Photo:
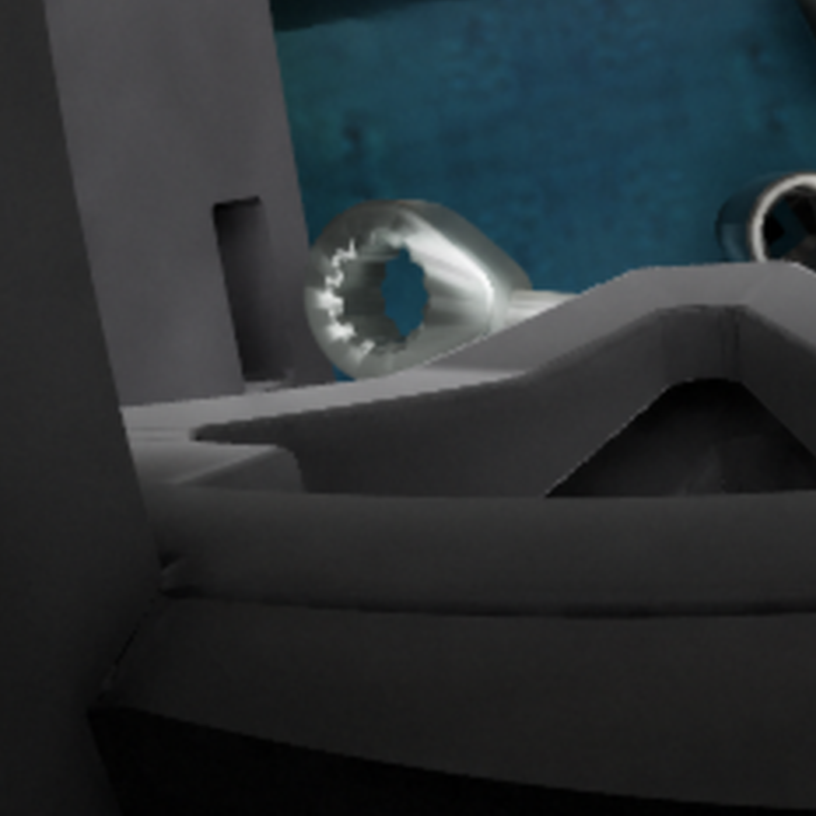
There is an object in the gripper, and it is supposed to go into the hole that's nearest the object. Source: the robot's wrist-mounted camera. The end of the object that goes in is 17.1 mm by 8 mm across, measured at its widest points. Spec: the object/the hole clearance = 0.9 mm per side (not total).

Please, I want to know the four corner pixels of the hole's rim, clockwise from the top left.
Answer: (210, 204), (262, 195), (297, 377), (247, 397)
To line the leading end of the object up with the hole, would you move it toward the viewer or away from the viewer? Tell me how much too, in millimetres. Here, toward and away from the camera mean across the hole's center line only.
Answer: away, 0.4 mm
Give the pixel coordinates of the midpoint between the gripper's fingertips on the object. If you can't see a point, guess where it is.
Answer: (736, 324)
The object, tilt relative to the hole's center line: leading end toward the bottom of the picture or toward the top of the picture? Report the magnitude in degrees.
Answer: up, 11°
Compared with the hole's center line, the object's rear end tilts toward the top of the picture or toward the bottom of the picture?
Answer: down
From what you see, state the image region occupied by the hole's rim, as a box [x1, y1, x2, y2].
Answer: [210, 195, 297, 397]
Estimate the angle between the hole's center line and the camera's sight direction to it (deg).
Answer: 57°
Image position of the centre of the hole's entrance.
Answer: (254, 294)
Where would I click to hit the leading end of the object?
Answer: (325, 283)
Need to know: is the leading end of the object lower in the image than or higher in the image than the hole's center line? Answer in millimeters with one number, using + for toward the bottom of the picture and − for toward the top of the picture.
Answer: -0.2
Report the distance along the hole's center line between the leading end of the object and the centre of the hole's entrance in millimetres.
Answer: 8.4 mm
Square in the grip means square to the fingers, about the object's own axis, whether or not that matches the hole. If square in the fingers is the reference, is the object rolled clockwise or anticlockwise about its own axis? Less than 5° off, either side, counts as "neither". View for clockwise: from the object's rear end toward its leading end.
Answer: clockwise
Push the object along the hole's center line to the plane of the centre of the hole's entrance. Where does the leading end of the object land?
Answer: (252, 292)
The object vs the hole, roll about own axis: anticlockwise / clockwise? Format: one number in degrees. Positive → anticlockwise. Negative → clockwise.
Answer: -8
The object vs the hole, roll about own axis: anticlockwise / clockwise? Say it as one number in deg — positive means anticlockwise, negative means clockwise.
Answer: -8
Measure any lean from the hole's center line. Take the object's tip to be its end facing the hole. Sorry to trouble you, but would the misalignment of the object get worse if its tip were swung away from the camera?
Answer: Yes
